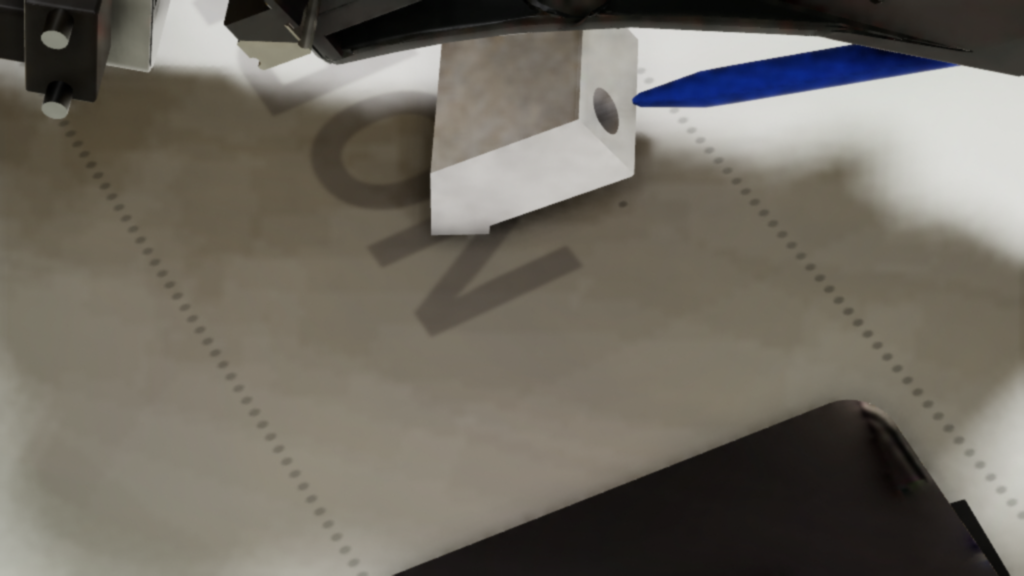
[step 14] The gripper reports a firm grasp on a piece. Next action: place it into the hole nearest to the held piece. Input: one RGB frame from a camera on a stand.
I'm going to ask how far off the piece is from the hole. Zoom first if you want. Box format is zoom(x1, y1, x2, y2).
zoom(500, 0, 820, 320)
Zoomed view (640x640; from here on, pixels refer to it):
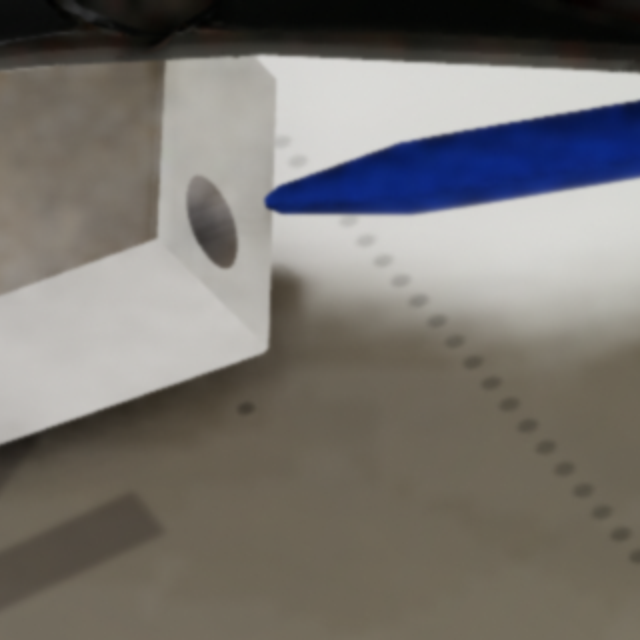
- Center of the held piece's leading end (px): [266, 202]
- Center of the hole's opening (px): [212, 222]
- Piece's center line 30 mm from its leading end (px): [612, 143]
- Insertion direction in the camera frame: [-0.83, 0.27, 0.49]
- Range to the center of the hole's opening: 42.8 cm
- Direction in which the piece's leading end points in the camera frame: [-0.93, 0.14, 0.34]
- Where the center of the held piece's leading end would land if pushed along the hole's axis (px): [220, 219]
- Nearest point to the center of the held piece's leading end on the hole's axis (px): [258, 205]
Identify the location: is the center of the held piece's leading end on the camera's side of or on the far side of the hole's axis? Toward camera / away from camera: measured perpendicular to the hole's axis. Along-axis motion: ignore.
Far side
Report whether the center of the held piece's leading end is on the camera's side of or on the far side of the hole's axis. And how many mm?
Far side, 1.7 mm
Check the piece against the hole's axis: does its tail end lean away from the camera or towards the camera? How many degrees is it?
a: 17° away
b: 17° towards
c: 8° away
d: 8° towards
c
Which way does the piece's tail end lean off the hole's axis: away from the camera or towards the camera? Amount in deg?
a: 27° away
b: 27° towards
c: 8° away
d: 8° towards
c
